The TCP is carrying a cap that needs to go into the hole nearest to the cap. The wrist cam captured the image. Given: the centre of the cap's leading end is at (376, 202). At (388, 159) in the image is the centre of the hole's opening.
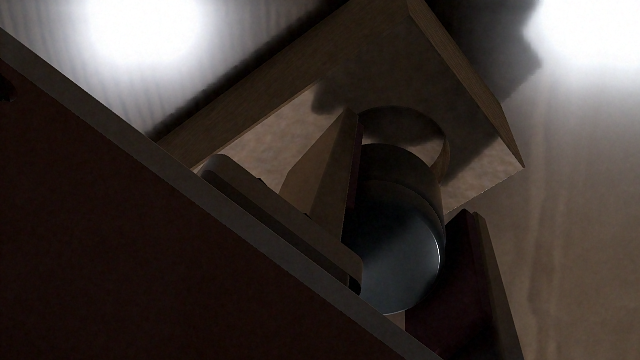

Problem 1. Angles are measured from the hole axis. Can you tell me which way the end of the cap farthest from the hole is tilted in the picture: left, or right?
Left
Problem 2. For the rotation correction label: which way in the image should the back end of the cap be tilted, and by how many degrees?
Right, 4°
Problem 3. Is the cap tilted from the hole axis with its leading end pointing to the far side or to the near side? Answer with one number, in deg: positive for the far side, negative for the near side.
10
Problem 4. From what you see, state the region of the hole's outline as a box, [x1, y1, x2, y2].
[327, 105, 449, 208]
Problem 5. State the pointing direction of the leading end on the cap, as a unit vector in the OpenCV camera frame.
[0.09, -0.42, 0.90]
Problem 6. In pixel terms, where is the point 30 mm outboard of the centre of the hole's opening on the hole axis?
(397, 229)
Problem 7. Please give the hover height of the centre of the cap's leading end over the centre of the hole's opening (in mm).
19.3 mm
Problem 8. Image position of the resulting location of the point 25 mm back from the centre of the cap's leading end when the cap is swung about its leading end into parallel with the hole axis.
(383, 271)
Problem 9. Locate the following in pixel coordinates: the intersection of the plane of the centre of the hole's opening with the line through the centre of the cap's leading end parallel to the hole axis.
(372, 159)
